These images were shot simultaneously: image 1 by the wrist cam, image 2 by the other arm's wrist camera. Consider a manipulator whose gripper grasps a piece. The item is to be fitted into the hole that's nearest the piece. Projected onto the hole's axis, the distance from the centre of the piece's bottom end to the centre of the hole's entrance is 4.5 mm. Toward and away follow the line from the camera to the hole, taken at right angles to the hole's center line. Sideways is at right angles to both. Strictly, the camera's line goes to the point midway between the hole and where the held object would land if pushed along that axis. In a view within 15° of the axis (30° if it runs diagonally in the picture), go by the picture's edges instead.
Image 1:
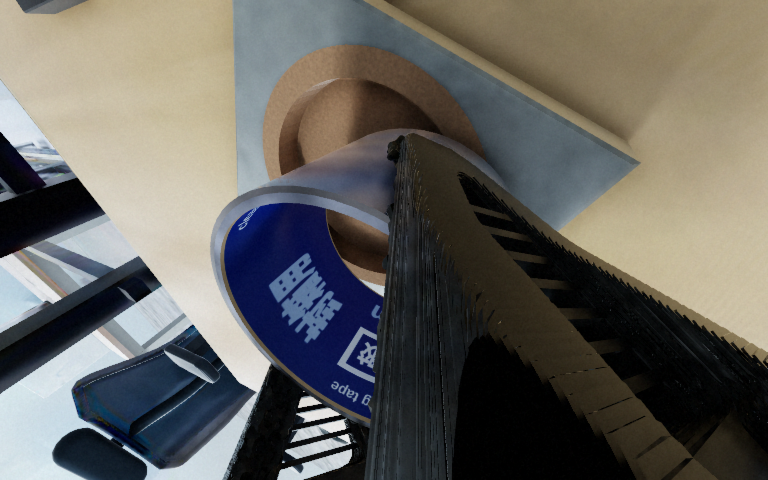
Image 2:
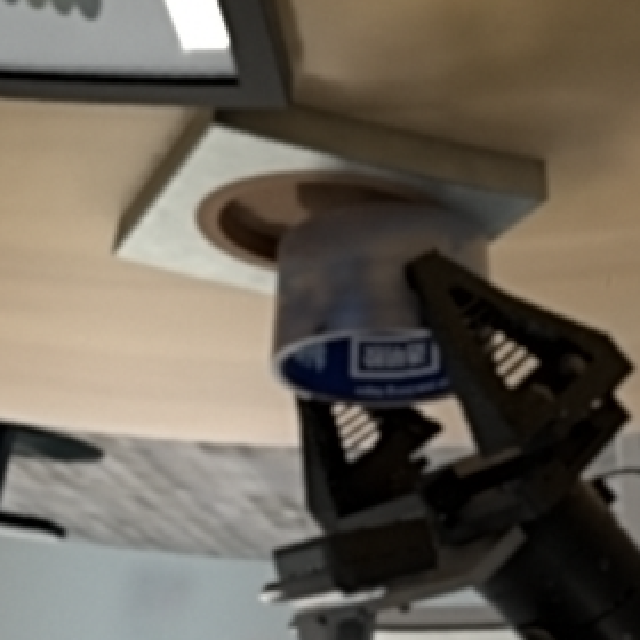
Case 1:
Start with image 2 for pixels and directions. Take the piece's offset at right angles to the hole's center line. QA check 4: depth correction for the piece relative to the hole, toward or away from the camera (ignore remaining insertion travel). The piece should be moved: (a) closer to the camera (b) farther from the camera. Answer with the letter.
a
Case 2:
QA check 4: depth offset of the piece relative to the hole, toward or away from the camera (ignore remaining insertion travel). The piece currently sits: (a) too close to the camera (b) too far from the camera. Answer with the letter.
b
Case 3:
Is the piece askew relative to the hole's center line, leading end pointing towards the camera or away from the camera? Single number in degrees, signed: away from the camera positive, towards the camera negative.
4
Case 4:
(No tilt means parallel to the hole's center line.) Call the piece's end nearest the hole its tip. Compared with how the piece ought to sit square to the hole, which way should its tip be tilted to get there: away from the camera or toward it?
Toward it
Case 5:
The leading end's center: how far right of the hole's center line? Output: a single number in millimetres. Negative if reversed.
23.2
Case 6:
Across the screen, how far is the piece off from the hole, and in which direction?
23.2 mm to the right
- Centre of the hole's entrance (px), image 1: (360, 195)
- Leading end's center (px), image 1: (407, 238)
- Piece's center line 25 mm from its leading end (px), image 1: (381, 275)
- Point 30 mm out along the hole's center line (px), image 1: (317, 233)
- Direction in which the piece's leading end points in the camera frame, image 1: [0.40, -0.50, 0.76]
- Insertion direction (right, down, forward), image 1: [0.43, -0.55, 0.71]
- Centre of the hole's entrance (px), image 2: (325, 230)
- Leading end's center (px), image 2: (383, 253)
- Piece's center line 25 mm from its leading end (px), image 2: (383, 308)
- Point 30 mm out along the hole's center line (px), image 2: (320, 297)
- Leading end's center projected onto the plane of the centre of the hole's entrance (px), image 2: (383, 244)
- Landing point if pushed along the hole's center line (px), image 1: (411, 232)
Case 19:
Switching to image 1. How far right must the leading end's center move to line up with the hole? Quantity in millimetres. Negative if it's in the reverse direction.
-25.9
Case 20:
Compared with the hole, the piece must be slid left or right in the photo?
Left
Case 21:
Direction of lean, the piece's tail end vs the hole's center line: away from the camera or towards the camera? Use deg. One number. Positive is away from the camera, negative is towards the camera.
-4
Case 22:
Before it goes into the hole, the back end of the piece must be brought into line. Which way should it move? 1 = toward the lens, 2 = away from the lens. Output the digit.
2
